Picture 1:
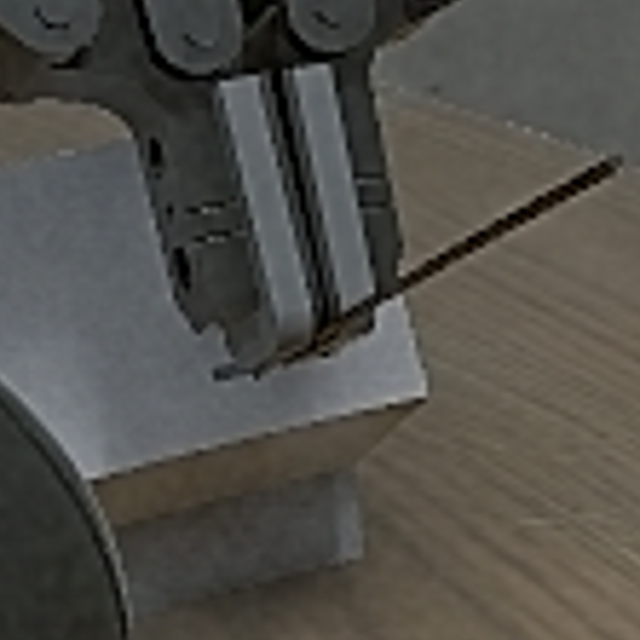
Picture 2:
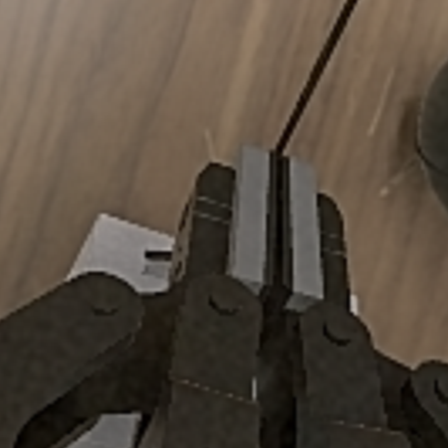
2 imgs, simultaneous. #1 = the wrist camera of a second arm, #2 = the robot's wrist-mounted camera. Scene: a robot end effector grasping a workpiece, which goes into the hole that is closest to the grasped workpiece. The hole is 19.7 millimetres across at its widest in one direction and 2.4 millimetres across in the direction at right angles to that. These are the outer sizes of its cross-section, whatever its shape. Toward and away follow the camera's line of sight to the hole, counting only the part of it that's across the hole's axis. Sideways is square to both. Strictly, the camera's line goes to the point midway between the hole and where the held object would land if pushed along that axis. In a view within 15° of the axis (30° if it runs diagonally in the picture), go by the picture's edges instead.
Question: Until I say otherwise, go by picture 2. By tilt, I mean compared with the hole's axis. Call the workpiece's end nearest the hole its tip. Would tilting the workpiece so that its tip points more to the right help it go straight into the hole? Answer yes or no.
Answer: no
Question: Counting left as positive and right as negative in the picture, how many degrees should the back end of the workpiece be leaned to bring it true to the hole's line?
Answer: -6°
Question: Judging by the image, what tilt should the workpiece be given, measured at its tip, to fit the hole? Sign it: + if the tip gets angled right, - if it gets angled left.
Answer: -6°
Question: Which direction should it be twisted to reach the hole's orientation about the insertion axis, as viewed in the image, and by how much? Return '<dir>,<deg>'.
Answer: clockwise,16
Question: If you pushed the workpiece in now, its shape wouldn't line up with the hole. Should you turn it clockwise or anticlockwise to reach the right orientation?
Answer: Turn it clockwise.
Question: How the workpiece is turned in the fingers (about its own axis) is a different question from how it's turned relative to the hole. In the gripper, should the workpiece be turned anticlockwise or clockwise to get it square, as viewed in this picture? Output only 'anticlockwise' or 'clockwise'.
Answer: clockwise
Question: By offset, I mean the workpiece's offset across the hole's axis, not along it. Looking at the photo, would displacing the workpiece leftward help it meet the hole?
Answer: No
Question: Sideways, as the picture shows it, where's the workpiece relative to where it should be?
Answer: Too far left
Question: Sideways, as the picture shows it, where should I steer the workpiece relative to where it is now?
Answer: Further right
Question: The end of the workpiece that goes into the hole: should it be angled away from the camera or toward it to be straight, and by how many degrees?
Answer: Away from the camera, 4°
